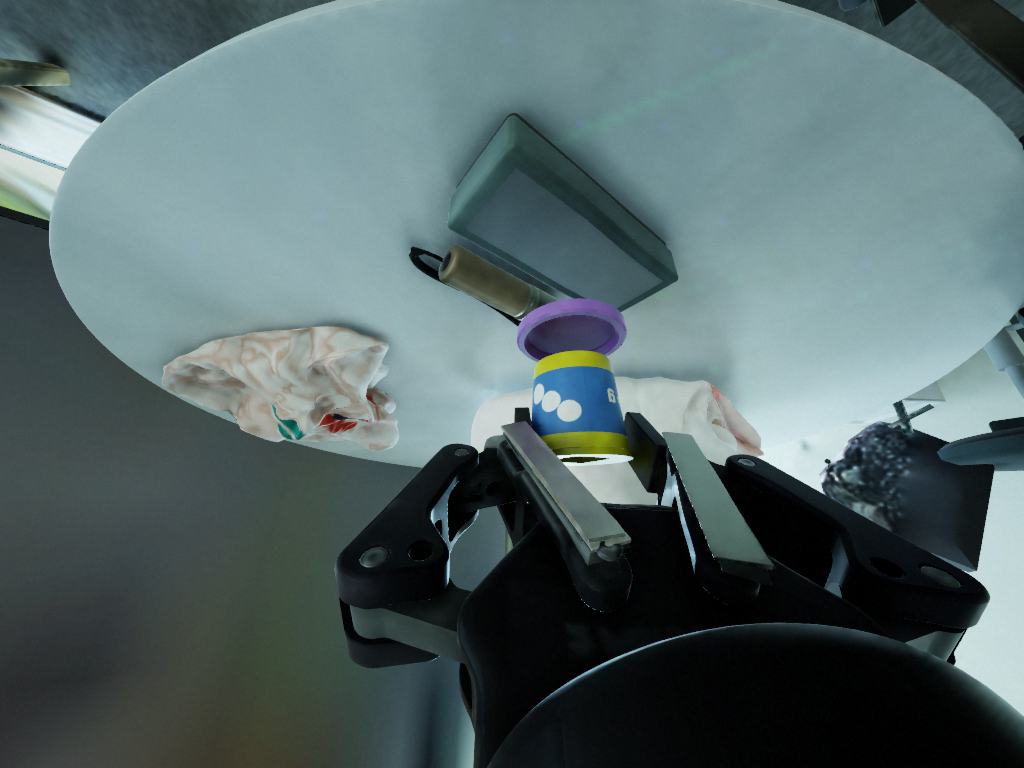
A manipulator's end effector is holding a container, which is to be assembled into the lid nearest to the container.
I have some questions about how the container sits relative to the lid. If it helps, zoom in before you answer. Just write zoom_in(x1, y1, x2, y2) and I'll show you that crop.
zoom_in(460, 290, 670, 500)
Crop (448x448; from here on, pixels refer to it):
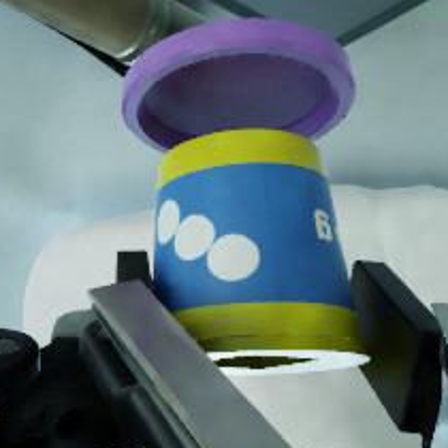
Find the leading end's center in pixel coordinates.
(238, 161)
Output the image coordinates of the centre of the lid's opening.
(235, 111)
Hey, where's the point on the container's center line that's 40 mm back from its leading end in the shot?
(250, 331)
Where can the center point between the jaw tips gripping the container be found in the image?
(243, 289)
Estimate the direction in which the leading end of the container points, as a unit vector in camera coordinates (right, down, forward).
[-0.01, -0.94, 0.33]
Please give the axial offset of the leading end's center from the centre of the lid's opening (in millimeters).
6 mm
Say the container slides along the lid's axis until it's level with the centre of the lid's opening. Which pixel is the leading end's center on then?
(237, 139)
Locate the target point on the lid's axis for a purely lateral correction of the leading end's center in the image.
(236, 135)
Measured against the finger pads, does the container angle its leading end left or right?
Left
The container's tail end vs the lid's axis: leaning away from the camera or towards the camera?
Away
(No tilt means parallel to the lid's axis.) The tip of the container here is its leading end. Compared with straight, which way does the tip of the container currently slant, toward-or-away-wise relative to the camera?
Toward the camera
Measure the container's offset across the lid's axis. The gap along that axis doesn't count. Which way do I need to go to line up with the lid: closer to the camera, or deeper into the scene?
Closer to the camera.
